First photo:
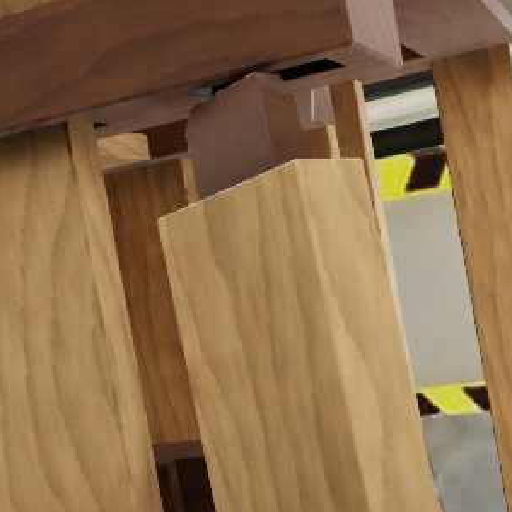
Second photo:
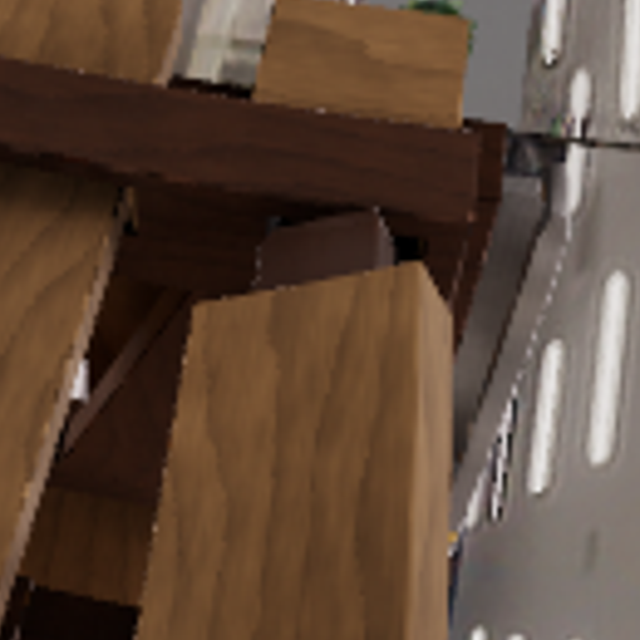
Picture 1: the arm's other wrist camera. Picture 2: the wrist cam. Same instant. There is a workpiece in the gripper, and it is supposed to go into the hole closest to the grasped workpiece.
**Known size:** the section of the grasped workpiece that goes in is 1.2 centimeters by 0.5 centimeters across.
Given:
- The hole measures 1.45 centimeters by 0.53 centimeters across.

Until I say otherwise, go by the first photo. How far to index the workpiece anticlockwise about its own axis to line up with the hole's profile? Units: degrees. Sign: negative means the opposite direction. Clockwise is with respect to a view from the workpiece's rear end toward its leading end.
-26
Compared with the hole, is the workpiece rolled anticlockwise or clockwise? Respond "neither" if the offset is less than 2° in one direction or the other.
anticlockwise
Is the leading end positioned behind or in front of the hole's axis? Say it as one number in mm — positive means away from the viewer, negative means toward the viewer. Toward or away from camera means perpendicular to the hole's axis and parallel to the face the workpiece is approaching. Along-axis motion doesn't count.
-3.4
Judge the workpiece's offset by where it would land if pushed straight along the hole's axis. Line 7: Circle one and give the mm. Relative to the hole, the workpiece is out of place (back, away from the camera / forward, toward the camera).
Forward, toward the camera, 3.4 mm
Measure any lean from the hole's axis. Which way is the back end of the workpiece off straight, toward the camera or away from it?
Toward the camera, by 6°.
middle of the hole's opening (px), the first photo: [264, 80]
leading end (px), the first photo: [233, 90]
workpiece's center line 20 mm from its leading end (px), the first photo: [274, 286]
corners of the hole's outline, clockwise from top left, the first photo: [189, 92], [321, 60], [339, 67], [213, 97]
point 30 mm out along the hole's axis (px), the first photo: [315, 366]
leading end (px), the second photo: [329, 228]
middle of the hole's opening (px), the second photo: [345, 247]
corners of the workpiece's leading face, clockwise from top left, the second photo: [265, 225], [376, 201], [392, 230], [283, 252]
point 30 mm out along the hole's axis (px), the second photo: [297, 515]
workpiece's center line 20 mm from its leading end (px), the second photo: [314, 396]
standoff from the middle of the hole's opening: 1.0 mm
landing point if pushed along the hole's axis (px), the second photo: [330, 219]
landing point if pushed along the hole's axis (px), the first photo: [231, 79]
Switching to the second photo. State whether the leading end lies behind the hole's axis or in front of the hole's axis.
in front
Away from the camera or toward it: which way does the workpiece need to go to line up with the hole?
away
